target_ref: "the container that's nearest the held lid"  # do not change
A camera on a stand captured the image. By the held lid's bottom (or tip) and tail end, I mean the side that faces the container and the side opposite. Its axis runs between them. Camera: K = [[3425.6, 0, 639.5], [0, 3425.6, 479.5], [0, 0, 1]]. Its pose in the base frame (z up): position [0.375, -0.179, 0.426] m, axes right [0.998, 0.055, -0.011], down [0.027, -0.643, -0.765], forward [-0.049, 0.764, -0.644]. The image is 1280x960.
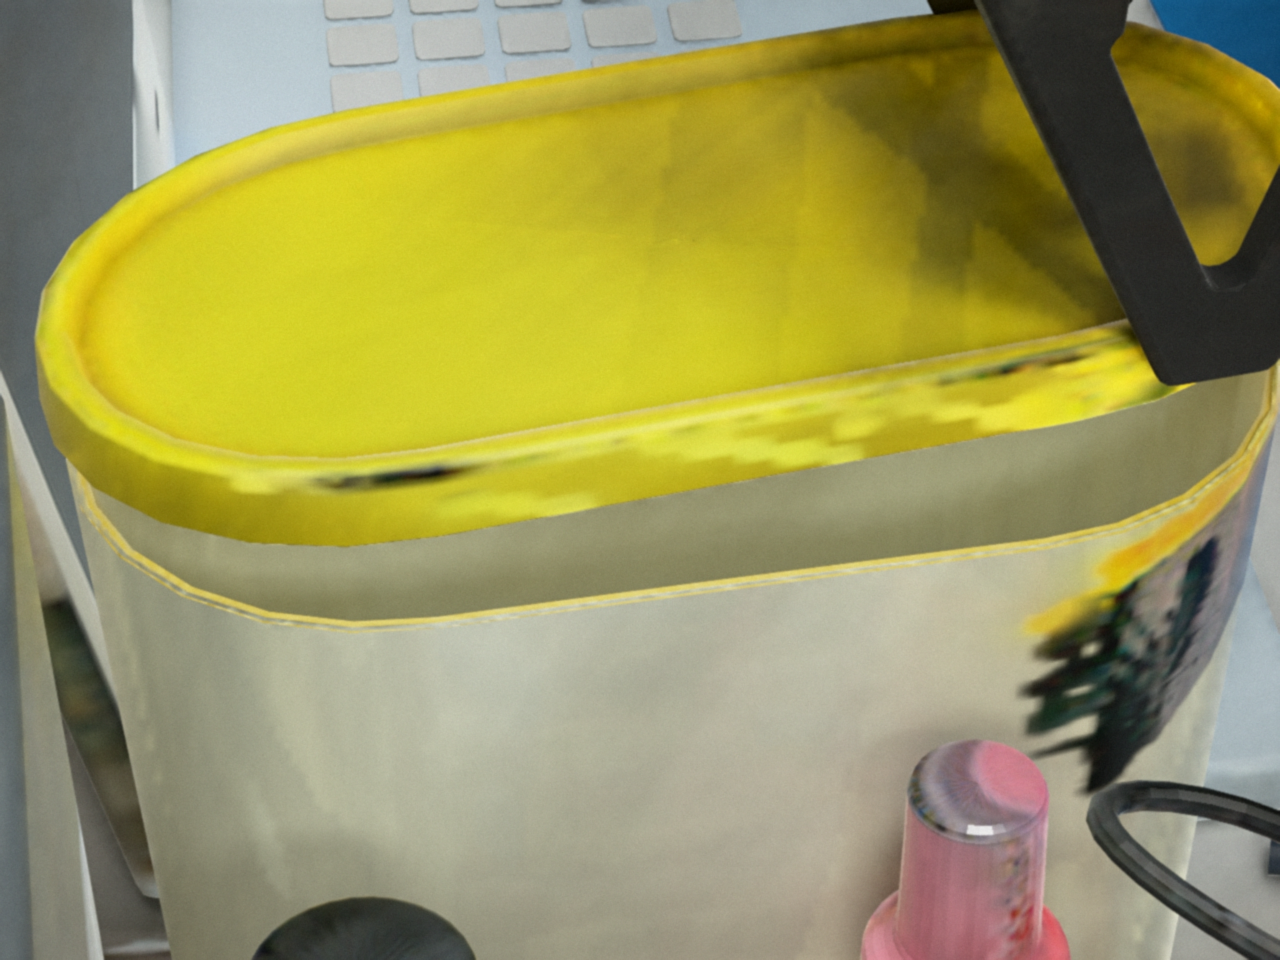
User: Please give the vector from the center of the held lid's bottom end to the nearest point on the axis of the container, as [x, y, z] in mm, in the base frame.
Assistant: [-0.9, 0.8, 0.0]
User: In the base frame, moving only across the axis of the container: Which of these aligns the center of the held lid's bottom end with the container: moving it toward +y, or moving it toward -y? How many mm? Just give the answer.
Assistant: +y, 1 mm
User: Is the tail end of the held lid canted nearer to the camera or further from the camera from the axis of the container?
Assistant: further
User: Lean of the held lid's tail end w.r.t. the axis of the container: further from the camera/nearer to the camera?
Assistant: further
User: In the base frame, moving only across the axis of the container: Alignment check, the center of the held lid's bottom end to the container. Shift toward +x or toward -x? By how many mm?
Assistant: -x, 1 mm
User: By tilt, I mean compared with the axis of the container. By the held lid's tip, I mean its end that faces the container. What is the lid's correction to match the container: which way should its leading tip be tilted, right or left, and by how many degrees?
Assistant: Left, 4.2 degrees
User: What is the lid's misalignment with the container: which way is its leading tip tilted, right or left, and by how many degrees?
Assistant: Right, 4.2 degrees
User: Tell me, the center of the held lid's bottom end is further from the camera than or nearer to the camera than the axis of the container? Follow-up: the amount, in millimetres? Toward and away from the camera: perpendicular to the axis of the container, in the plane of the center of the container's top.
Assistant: nearer, 1 mm
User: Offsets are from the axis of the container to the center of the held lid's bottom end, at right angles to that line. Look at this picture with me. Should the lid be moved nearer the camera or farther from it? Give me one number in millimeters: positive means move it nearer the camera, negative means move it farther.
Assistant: -1 mm
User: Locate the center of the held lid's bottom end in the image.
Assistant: (686, 292)
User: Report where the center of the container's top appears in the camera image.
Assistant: (679, 381)
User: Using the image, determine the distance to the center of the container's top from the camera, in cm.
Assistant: 44.9 cm
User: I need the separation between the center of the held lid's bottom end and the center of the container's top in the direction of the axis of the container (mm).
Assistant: 15 mm
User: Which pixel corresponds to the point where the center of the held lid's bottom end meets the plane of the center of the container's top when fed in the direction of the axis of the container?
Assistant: (686, 385)
